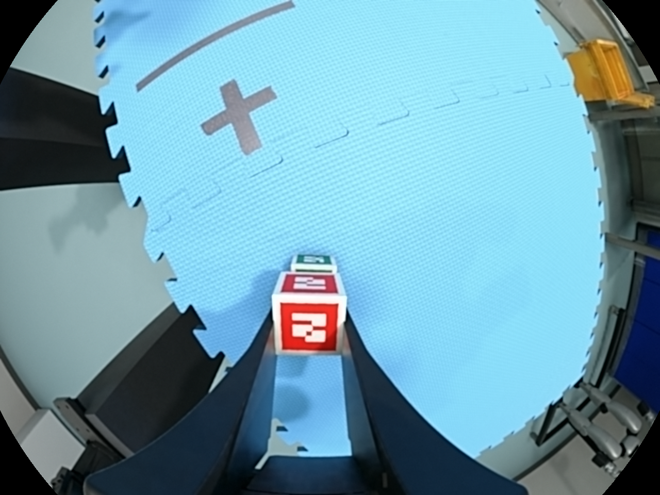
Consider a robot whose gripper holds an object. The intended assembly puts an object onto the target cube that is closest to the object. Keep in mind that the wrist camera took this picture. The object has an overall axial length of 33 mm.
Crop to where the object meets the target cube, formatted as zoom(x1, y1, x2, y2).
zoom(250, 200, 410, 360)
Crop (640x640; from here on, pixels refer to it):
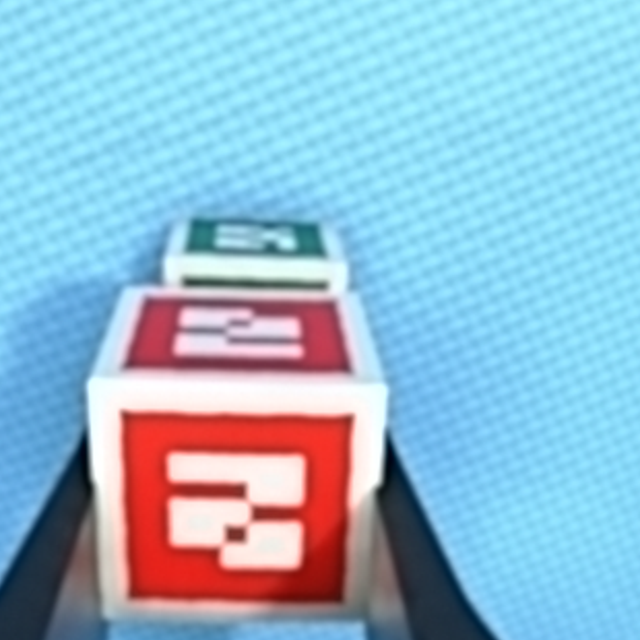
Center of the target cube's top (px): (252, 346)
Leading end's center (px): (239, 395)
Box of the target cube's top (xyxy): [162, 257, 348, 429]
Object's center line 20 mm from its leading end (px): (237, 461)
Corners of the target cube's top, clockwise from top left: (163, 257), (348, 264), (336, 429), (162, 424)
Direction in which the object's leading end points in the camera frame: [-0.06, -0.23, 0.97]
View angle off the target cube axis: 22°
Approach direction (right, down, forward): [-0.07, -0.22, 0.97]
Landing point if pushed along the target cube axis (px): (240, 307)
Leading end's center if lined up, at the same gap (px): (254, 442)

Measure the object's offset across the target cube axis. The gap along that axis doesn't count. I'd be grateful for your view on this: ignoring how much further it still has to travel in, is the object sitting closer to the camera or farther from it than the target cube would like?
closer

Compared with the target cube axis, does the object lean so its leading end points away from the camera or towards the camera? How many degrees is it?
0°

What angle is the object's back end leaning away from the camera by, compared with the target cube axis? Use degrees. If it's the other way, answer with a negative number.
0

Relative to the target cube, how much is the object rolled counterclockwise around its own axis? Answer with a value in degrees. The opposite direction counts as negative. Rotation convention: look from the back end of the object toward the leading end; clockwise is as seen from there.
1

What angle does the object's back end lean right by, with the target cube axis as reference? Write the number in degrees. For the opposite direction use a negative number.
0

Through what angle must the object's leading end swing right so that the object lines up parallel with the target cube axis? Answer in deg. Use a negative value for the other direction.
0
